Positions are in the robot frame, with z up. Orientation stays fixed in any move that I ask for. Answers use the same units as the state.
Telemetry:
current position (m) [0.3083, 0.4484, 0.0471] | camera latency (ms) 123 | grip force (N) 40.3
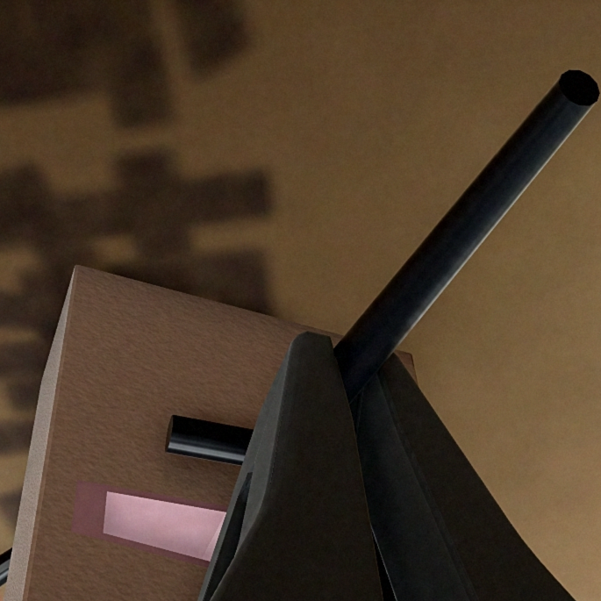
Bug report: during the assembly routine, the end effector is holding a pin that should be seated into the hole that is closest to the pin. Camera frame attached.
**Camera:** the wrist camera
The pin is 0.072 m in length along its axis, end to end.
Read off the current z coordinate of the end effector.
0.0471 m
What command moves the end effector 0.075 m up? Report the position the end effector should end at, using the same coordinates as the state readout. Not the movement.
[0.3083, 0.4484, 0.1221]
